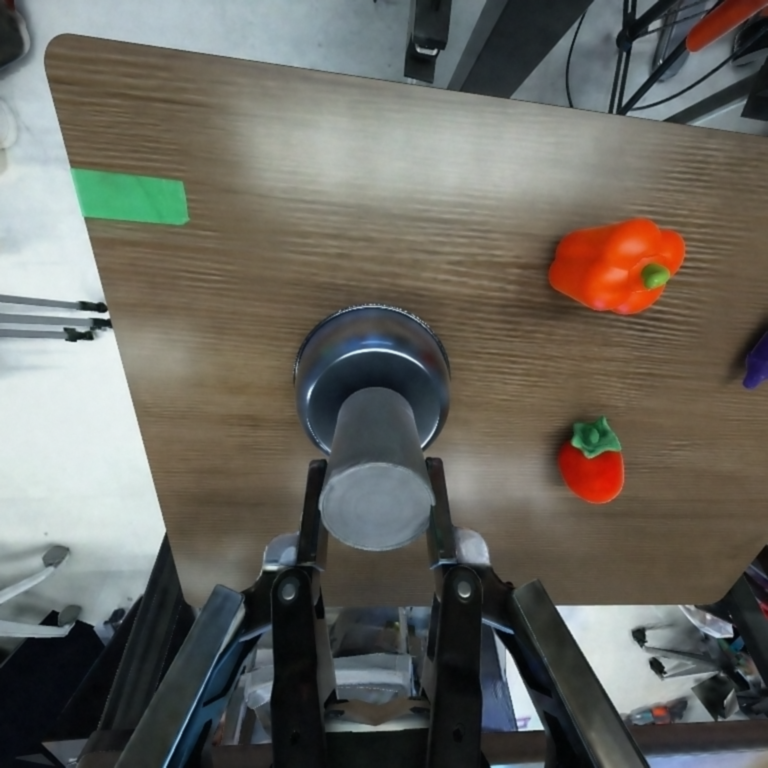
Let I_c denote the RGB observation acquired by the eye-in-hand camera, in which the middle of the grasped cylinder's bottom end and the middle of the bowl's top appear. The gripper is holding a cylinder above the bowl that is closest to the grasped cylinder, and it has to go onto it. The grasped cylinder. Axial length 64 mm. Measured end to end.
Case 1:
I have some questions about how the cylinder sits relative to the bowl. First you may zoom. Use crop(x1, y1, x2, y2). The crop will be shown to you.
crop(250, 250, 530, 530)
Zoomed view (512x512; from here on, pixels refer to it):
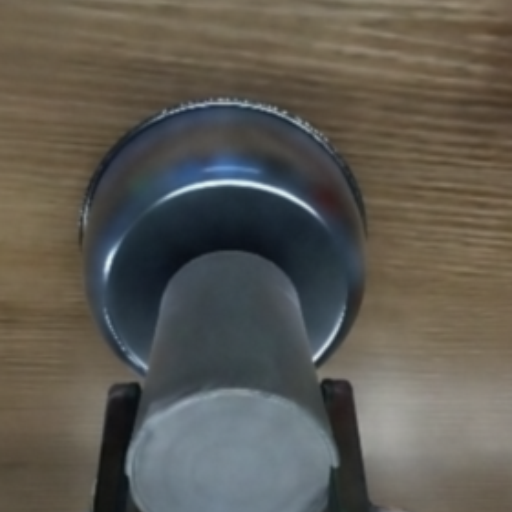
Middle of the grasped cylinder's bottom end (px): (230, 313)
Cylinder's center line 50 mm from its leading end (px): (232, 428)
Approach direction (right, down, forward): [-0.06, -0.39, 0.92]
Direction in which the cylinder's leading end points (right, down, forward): [-0.03, -0.39, 0.92]
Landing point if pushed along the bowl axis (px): (228, 290)
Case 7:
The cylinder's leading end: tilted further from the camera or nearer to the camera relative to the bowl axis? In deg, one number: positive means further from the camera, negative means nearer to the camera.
0
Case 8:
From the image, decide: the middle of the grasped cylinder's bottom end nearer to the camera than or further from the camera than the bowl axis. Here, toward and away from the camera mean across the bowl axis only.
Nearer
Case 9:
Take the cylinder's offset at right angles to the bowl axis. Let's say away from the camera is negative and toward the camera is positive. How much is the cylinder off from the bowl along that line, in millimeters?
+3 mm
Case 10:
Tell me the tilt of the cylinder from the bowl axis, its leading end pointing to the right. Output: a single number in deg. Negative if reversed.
1
